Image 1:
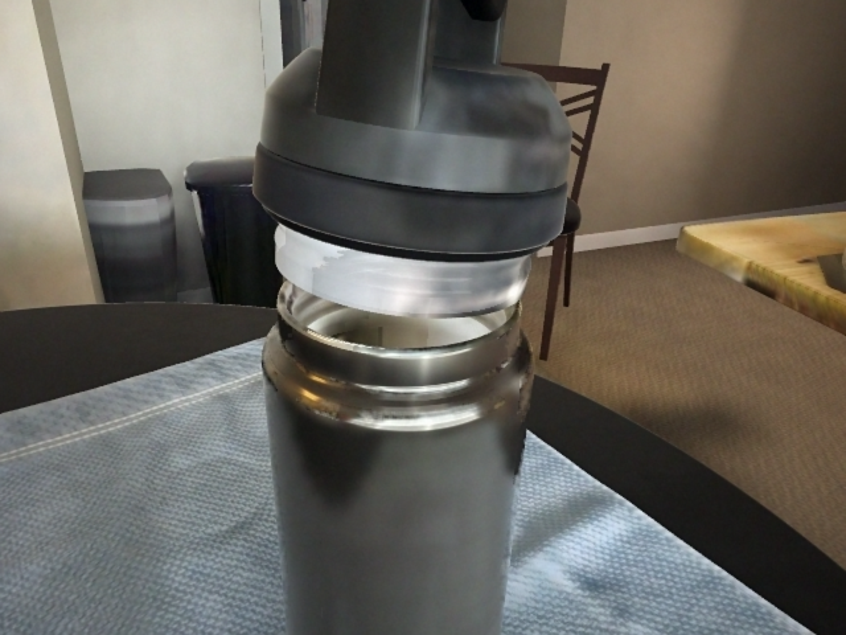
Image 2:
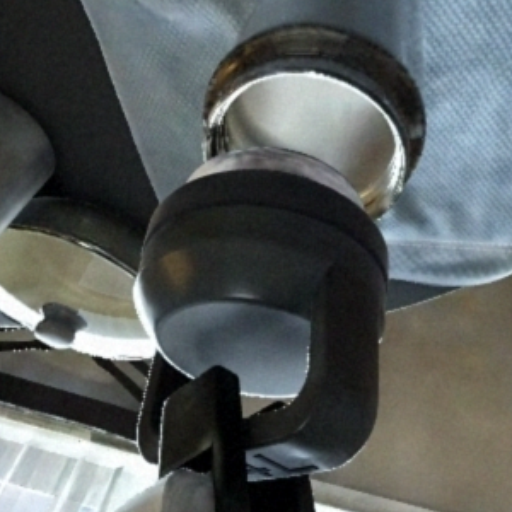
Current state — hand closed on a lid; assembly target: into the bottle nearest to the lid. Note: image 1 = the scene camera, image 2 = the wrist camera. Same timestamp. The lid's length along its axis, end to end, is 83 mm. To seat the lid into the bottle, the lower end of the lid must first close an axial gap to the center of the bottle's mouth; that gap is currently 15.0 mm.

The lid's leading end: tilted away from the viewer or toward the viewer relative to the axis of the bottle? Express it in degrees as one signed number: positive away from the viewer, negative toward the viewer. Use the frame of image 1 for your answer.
-2

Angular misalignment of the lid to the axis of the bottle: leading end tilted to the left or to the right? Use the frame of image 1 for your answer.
Left

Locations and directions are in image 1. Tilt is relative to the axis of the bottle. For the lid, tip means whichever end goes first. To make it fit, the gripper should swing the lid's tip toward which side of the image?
Right

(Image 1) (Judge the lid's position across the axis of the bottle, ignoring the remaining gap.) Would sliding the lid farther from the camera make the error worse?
No

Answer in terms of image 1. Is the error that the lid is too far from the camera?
No

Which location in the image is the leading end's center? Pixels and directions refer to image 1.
(401, 266)

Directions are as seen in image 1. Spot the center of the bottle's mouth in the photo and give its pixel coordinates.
(400, 291)

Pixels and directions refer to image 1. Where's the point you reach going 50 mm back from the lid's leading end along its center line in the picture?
(425, 71)

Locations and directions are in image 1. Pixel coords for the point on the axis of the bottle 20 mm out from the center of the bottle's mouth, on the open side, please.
(401, 229)

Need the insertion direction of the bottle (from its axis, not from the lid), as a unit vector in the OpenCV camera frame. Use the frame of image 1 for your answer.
[-0.04, 0.90, 0.44]

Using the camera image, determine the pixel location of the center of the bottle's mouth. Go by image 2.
(300, 168)

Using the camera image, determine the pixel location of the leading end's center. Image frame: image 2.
(271, 223)

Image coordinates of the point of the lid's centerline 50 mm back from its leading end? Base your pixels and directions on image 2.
(252, 348)

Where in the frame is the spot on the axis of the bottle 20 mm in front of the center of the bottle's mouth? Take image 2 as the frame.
(290, 206)

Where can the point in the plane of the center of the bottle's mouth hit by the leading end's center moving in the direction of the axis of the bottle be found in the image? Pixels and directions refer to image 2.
(279, 196)

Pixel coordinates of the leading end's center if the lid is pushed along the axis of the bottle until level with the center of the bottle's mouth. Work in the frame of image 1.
(400, 315)

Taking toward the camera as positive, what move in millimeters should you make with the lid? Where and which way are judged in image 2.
15.9 mm

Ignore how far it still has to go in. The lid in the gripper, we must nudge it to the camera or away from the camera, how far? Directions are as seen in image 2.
To the camera, 15.9 mm.
